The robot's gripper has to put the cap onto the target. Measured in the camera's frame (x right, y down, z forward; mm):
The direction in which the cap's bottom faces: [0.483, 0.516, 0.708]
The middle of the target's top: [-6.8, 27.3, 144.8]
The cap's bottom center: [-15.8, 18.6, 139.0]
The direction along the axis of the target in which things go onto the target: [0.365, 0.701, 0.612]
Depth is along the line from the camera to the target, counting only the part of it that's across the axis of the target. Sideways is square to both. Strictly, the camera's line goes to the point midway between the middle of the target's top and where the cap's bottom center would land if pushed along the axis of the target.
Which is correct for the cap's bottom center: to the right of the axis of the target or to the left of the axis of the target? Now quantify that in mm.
Left, 3.3 mm
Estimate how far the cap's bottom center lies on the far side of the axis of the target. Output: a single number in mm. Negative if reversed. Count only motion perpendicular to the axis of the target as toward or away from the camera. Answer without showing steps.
3.4
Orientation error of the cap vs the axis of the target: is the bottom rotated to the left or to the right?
Right
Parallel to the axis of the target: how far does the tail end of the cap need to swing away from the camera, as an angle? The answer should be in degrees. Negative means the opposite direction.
6
